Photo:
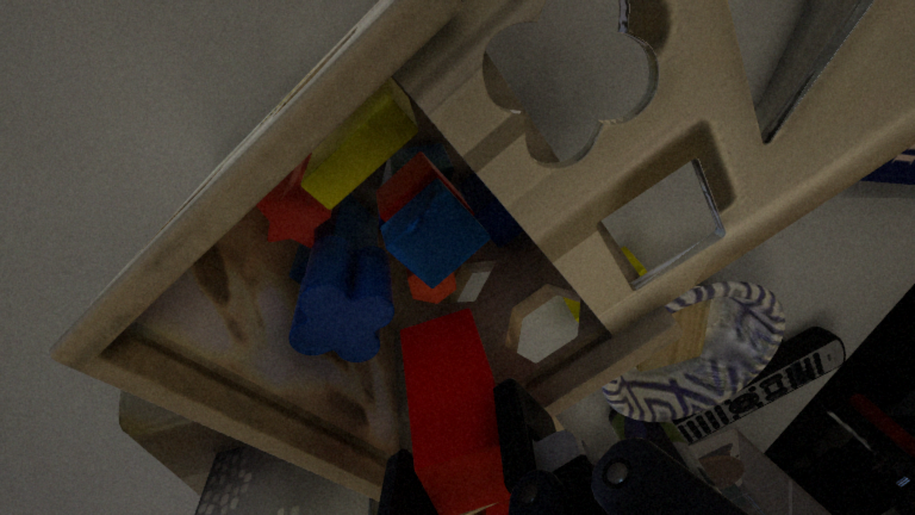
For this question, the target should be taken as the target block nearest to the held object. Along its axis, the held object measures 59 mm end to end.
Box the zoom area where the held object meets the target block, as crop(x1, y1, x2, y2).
crop(260, 105, 670, 515)
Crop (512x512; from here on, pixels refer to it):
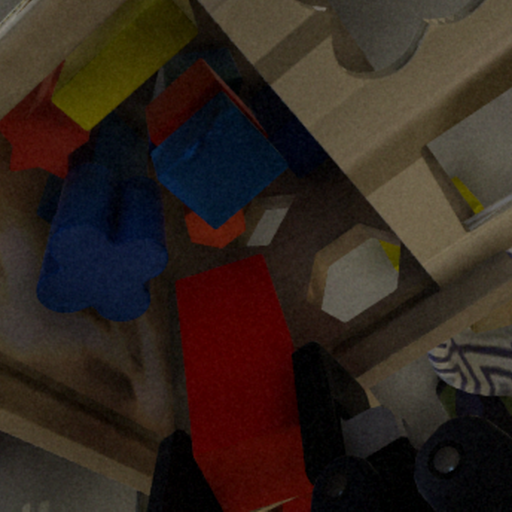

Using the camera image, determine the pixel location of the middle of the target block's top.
(216, 224)

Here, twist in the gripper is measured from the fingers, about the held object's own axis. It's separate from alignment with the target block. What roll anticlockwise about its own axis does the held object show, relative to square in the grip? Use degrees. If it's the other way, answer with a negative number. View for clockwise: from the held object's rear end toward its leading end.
-24.8

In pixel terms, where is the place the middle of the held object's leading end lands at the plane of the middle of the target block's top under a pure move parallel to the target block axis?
(212, 209)

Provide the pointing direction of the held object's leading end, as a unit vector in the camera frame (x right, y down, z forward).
[-0.18, -0.52, 0.84]

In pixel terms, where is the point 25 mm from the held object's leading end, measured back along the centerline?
(242, 358)

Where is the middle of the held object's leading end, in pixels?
(229, 297)

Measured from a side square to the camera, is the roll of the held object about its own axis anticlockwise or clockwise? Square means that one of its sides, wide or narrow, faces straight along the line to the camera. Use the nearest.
Anticlockwise

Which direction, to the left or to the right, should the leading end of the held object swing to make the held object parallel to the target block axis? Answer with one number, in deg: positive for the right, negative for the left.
0.6

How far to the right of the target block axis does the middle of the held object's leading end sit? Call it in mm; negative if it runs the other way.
-0.4

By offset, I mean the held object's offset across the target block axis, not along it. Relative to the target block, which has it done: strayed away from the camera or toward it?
toward

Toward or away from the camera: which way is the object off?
Toward the camera

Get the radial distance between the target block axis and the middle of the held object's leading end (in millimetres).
7.9
